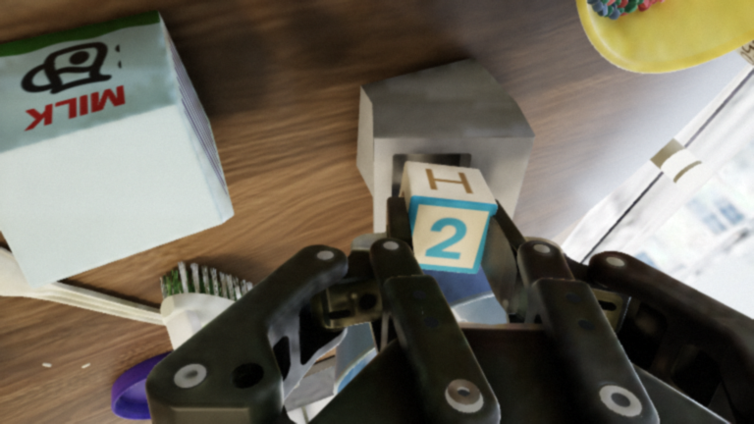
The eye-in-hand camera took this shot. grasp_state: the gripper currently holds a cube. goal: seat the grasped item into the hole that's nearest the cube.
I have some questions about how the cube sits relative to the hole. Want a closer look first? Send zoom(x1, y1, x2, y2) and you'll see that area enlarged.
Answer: zoom(350, 130, 510, 290)
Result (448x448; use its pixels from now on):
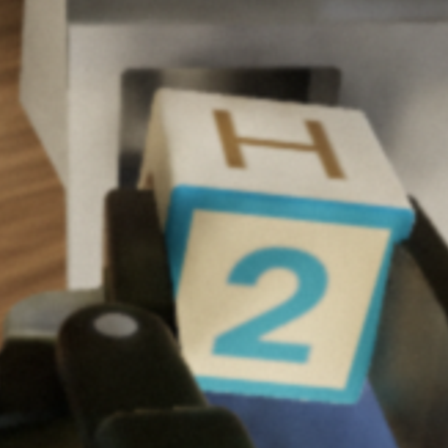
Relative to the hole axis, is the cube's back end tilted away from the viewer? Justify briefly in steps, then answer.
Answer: Leading end at (239, 190)
30 mm back along its center line: (270, 301)
If it were straight, that would be at (267, 335)
The difference has a component of 30.0 px toward the viewer
At about 5.42 px/mm, that's 30.0 / 5.42 = 5.5 mm
Its back end leans asin(5.5 / 30) = 11° that way, so its leading end points away from the viewer
So: No
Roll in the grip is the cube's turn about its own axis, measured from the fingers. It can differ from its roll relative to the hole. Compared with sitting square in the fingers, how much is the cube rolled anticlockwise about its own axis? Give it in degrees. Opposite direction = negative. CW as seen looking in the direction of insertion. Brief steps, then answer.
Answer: Across its leading end, its midline runs from (138, 179) to (340, 200)
Square in the fingers, that would run from (137, 187) to (341, 193)
So it's rolled about 5° clockwise
So: -5
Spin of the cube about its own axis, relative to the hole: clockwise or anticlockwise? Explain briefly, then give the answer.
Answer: Across its leading end, its midline runs from (138, 179) to (340, 200)
Matched to the hole, that would run from (137, 191) to (342, 189)
So it's rolled about 7° clockwise
So: Clockwise
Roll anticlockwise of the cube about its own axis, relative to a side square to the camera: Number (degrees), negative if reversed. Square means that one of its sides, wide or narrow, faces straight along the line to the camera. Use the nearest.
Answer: -25
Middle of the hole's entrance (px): (223, 156)
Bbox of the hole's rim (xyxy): [116, 66, 343, 236]
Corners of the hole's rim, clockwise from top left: (121, 68), (343, 66), (314, 234), (116, 236)
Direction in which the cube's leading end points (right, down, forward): [-0.02, -0.50, 0.86]
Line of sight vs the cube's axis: 29 degrees
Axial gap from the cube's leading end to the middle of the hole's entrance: 9.2 mm
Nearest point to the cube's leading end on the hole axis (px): (230, 193)
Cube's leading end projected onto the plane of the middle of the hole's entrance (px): (232, 152)
